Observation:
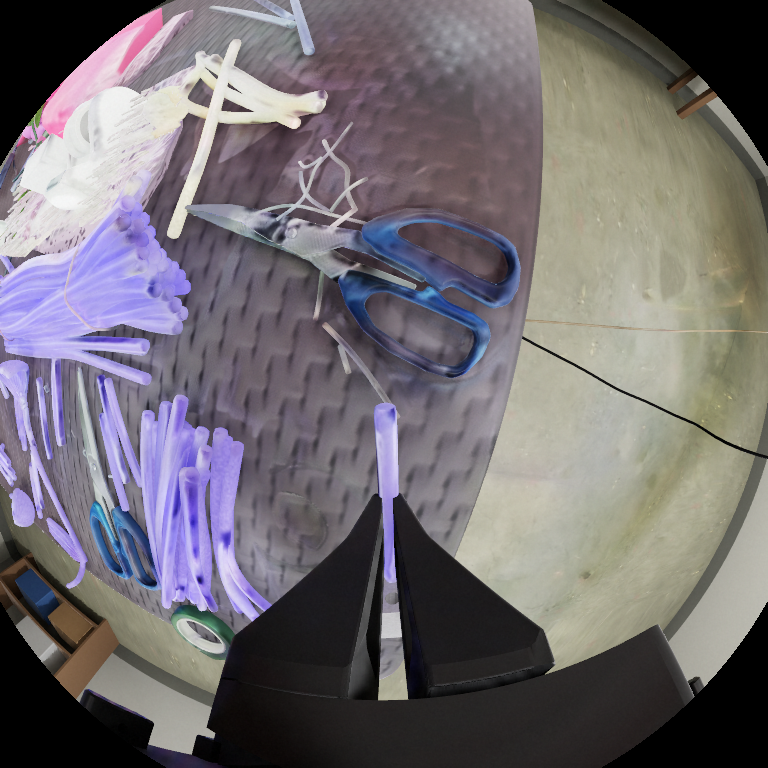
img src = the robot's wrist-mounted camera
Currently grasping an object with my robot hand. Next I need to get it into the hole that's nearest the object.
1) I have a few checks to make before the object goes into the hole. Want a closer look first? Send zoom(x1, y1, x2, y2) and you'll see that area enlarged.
zoom(340, 530, 460, 650)
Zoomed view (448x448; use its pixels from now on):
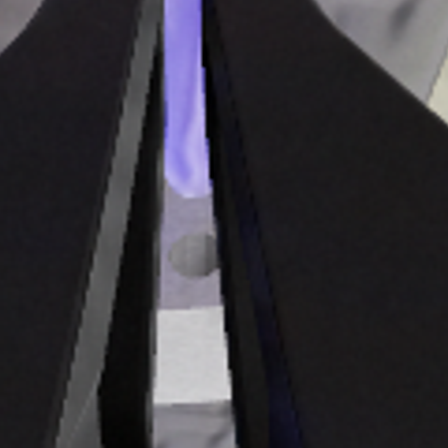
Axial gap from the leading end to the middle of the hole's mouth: 30 mm
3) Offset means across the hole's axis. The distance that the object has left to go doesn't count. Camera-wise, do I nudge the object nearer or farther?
farther
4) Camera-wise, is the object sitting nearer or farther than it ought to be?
nearer
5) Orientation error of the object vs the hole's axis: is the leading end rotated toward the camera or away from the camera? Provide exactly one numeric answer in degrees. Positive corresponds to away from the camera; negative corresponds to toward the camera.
-4
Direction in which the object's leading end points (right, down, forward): [0.04, 0.96, 0.28]
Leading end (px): (194, 182)
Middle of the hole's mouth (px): (197, 255)
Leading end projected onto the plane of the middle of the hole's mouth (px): (196, 293)
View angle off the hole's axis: 29°
